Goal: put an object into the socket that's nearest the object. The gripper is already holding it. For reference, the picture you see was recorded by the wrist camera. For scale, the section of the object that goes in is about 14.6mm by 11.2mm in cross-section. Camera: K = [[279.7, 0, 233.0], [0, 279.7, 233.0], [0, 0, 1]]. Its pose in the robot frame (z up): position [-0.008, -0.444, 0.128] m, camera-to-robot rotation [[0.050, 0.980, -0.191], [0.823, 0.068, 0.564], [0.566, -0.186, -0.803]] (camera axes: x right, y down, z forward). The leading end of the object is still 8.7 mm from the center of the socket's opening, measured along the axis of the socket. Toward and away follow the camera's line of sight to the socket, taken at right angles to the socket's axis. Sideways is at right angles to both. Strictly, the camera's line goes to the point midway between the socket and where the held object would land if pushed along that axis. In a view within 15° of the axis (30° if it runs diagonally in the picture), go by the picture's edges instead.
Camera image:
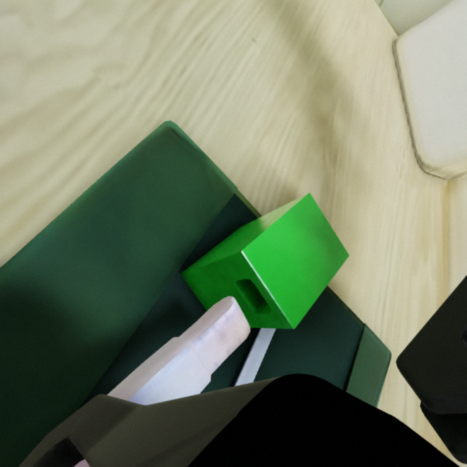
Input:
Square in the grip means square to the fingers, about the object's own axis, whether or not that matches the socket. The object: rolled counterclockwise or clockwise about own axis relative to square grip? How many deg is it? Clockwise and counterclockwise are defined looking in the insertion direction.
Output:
4° clockwise

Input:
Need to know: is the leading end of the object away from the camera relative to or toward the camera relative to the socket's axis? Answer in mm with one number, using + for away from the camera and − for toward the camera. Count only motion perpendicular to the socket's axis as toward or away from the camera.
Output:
-2.2

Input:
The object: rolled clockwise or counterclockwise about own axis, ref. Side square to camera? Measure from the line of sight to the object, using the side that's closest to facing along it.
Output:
clockwise

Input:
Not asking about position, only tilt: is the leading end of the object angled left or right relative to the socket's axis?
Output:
right

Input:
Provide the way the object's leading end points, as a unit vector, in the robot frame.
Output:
[-0.55, 0.83, 0.03]

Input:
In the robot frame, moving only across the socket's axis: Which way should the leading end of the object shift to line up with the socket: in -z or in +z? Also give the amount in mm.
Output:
2.1 mm -z

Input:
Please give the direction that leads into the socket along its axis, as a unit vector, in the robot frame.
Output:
[-0.57, 0.82, 0.00]

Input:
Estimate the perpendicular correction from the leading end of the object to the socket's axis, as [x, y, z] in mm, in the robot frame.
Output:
[0.6, 0.4, -2.1]

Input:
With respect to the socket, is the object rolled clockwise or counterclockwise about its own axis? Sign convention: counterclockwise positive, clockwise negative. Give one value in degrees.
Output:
-10
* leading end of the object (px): [239, 311]
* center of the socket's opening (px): [252, 297]
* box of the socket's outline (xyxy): [231, 277, 274, 314]
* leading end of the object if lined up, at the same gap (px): [236, 313]
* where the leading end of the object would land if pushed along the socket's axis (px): [254, 295]
